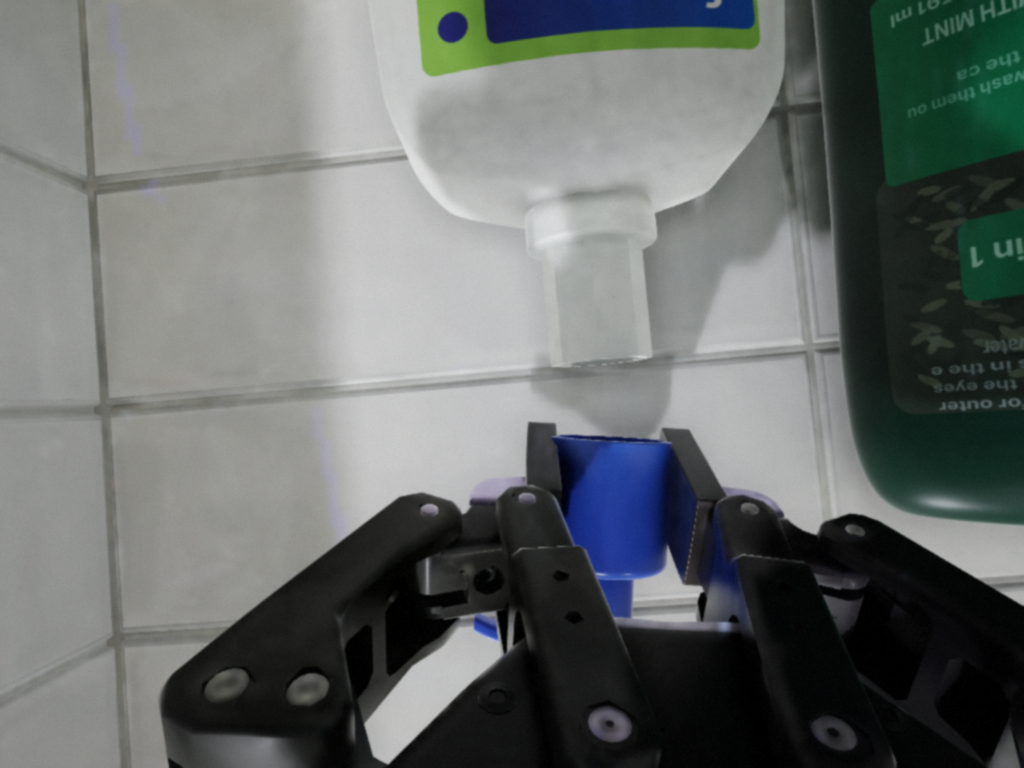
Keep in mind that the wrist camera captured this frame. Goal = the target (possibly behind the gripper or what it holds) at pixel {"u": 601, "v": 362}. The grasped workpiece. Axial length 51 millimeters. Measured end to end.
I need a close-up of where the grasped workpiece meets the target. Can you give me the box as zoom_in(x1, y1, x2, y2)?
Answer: zoom_in(440, 260, 800, 620)
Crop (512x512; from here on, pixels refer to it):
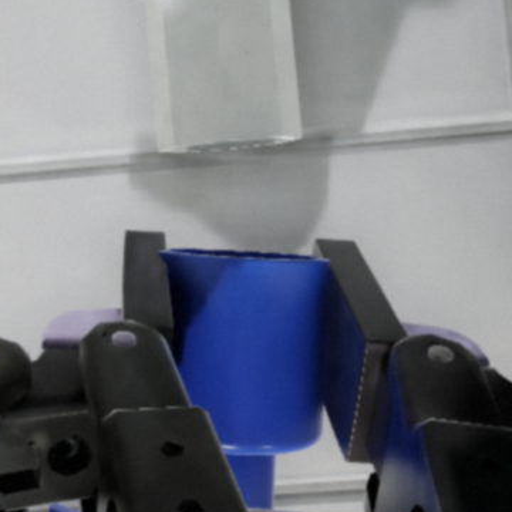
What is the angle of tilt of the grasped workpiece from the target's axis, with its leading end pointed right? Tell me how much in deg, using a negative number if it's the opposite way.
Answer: 7.5
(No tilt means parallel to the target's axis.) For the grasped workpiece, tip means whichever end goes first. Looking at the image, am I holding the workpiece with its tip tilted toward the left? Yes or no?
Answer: No
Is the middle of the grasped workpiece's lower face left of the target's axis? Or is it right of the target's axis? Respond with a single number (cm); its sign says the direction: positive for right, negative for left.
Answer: 0.05
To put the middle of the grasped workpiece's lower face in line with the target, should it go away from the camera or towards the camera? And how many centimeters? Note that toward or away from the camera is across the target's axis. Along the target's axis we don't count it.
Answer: Can't tell exactly from this view: probably between 0.20 cm towards and 1.40 cm away. I'd look again from closer, or from another side.
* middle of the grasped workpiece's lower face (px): (242, 253)
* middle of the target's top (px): (229, 145)
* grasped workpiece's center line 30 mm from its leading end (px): (234, 428)
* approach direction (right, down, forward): [-0.08, -1.00, 0.04]
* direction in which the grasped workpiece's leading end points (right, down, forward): [0.05, -1.00, 0.03]
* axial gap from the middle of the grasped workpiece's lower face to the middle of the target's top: 1.91 cm
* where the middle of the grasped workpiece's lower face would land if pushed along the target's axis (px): (232, 144)
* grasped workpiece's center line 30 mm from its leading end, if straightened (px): (258, 428)
